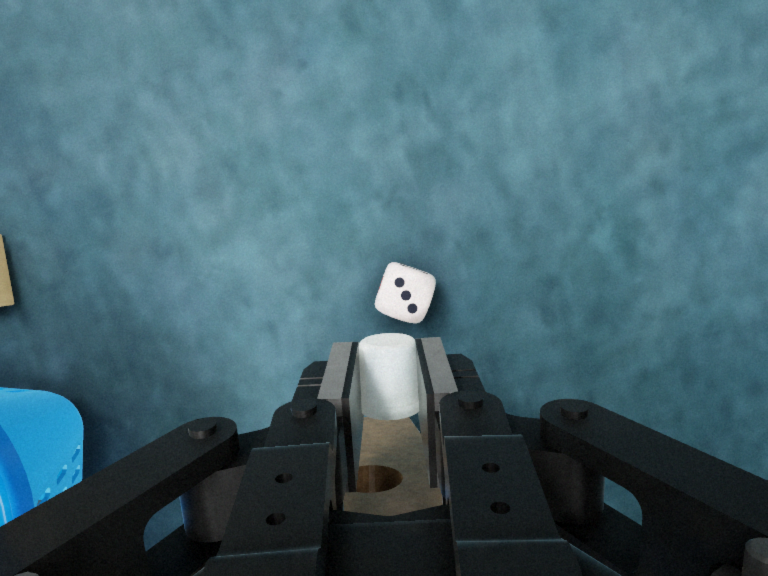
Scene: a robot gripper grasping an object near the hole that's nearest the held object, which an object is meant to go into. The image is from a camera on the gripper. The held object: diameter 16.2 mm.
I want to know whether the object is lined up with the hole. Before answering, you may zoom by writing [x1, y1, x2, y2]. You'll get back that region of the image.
[230, 246, 560, 576]
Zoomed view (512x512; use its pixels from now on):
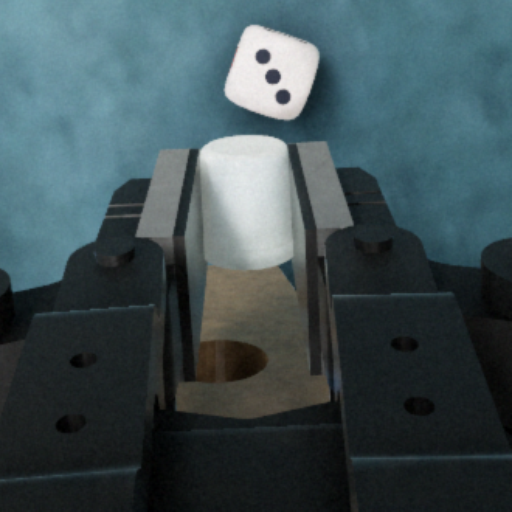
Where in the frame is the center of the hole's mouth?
(218, 360)
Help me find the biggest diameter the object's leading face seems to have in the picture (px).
95 px
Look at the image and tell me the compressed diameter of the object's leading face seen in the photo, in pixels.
37 px
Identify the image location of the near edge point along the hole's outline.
(217, 382)
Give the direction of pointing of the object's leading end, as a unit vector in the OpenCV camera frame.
[0.05, 0.98, 0.18]
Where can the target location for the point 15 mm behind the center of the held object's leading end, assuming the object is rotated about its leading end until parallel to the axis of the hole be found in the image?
(247, 164)
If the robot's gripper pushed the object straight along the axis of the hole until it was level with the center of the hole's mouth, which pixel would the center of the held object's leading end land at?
(251, 376)
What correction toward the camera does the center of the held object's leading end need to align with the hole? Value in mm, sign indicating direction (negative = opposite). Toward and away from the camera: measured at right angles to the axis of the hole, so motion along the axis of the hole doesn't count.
-7.1
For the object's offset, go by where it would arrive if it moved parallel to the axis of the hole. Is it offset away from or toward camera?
Toward
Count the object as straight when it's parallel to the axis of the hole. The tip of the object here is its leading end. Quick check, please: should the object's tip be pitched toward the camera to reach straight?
Yes
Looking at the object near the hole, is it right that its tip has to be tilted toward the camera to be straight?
Yes
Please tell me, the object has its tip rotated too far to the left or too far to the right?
Too far to the right.
